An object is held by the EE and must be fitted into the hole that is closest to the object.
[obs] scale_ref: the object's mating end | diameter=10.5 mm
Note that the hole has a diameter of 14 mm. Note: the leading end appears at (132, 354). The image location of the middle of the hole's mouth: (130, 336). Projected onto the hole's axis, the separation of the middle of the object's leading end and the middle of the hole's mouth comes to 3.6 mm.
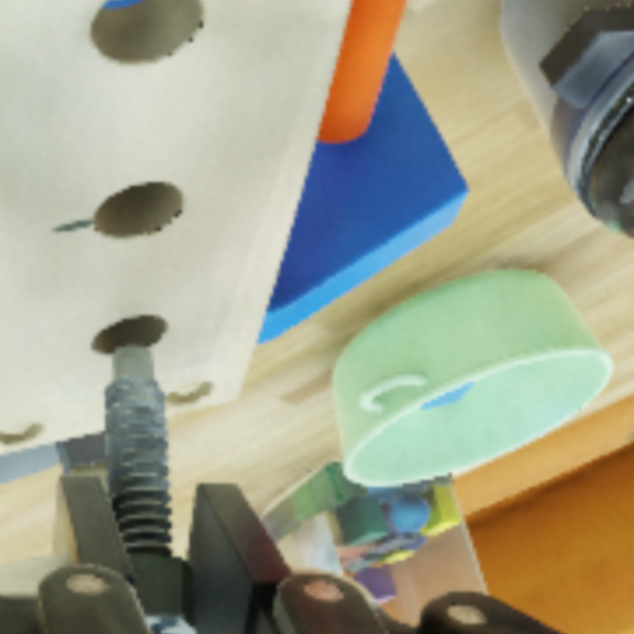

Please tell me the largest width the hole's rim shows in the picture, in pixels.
77 px

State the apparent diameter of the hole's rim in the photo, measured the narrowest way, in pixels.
34 px

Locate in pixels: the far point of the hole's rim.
(134, 352)

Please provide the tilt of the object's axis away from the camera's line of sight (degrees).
60 degrees

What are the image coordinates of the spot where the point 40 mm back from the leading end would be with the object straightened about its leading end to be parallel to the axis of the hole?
(193, 563)

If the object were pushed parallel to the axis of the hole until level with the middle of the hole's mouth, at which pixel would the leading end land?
(127, 337)

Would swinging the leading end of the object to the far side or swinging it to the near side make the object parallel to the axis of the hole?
near side

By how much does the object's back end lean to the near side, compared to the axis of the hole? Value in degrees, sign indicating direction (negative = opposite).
+6

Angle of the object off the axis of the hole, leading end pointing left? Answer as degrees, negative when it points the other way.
-12
